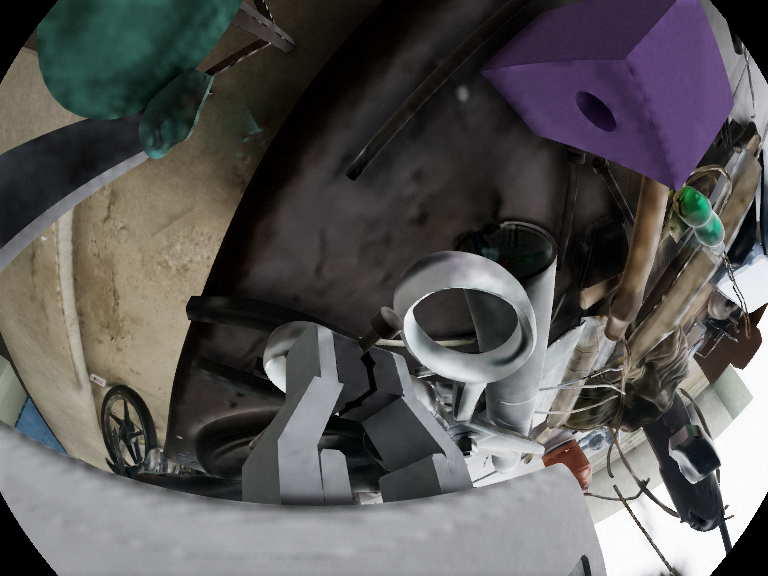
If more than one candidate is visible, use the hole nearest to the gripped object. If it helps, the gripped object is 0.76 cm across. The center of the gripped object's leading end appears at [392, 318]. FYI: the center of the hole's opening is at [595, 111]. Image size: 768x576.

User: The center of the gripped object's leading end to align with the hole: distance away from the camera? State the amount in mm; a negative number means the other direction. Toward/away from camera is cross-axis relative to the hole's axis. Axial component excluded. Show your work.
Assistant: Leading end at [392, 318], hole at [595, 111]
Gap along the axis ≈ 70.9 mm
Pushed straight in, it lands at [592, 113]
Its miss has a component of 3.5 px away from the camera
Scale that way ≈ 1.87 px/mm
Offset = 3.5 / 1.87 = 1.9 mm
Answer: -1.9
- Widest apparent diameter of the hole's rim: 53 px
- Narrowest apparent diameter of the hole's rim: 22 px
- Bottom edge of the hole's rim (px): [614, 131]
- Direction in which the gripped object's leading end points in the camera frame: [0.63, -0.66, -0.41]
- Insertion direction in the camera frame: [0.64, -0.66, -0.39]
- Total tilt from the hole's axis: 1 degree
